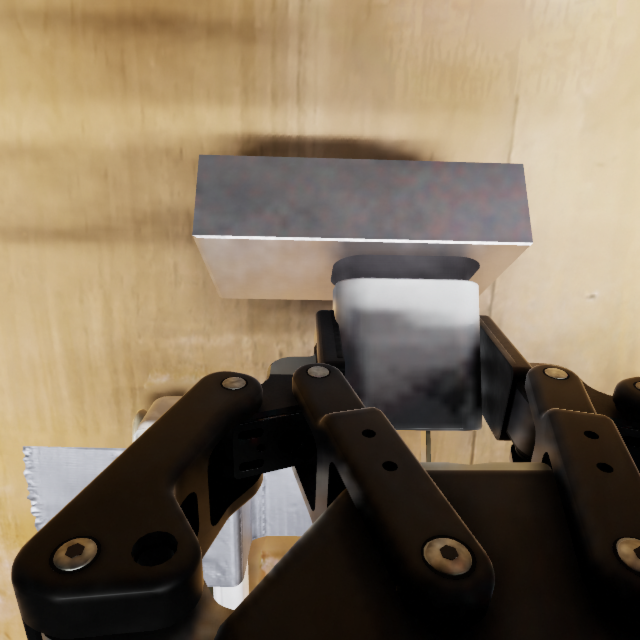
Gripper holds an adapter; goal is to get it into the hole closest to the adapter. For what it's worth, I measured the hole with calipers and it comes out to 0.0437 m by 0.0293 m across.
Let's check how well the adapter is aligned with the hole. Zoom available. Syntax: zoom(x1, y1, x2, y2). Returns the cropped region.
zoom(270, 170, 530, 430)
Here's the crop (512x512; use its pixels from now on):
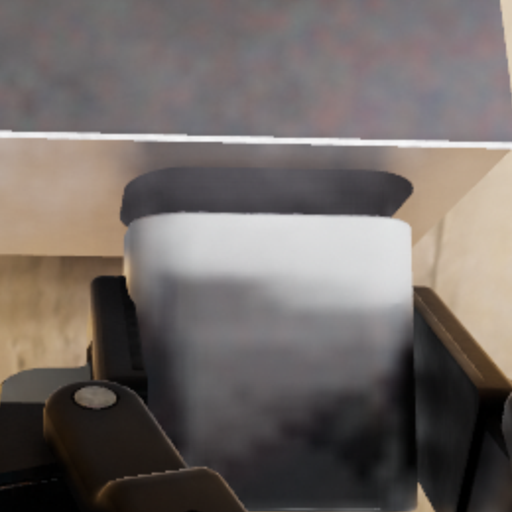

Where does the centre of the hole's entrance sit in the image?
[261, 206]

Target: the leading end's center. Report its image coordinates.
[261, 231]

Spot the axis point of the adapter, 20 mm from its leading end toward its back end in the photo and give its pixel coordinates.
[263, 360]

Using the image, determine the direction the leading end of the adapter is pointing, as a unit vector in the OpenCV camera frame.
[0.01, -0.99, 0.12]

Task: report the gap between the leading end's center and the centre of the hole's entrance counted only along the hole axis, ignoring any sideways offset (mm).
4

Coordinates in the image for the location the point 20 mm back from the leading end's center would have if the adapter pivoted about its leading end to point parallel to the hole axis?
[267, 356]

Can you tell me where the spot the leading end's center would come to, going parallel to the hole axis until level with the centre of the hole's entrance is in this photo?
[260, 205]

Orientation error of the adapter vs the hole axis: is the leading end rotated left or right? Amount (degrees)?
2 degrees right

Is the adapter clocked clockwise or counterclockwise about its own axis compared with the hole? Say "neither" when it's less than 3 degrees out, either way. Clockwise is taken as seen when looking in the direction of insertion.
neither

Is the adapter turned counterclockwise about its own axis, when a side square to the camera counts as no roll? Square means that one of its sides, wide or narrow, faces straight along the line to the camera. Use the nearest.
No

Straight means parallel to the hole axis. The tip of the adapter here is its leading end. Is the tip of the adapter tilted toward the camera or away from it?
toward
